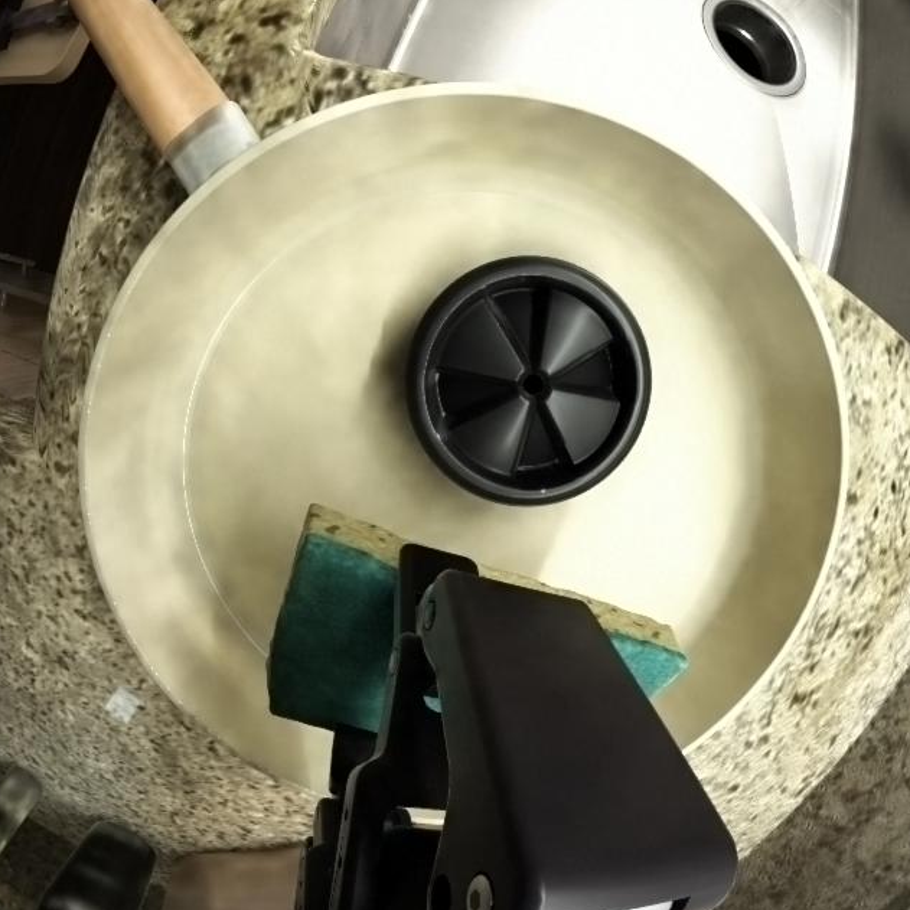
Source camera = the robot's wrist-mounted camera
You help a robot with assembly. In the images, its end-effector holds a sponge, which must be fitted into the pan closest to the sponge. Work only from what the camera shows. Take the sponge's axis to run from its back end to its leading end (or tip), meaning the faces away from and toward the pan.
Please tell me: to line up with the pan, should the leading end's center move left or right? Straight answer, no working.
Right
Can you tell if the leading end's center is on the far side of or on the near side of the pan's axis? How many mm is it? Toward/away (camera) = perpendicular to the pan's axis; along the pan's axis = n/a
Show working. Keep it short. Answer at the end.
Leading end at (460, 650), pan at (482, 560)
Gap along the axis ≈ 10.1 mm
Pushed straight in, it lands at (459, 633)
Its miss has a component of 69.7 px to the far side
Scale that way ≈ 2.63 px/mm
Offset = 69.7 / 2.63 = 26.5 mm
So: Far side, 26.5 mm
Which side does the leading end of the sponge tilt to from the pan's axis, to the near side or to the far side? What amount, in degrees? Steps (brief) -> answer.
If it were straight, the sponge would be seen about 37° from end-on
It's seen about 44° from end-on
Its back end leans 44 - 37 = 7° to the far side, so its leading end points to the near side
So: Near side, 7°
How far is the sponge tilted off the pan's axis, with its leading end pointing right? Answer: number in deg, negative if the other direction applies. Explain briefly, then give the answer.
Leading end at (460, 650)
10 mm back along its center line: (459, 673)
If it were straight, that would be at (461, 670)
The difference has a component of 2.8 px left
At about 3.34 px/mm, that's 2.8 / 3.34 = 0.8 mm
Its back end leans asin(0.8 / 10) = 5° that way, so its leading end points right
So: 5
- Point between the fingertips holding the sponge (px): (398, 630)
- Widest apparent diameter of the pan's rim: 759 px
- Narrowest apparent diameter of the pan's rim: 722 px
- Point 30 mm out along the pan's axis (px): (490, 612)
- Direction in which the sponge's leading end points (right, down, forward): [0.13, -0.38, 0.92]
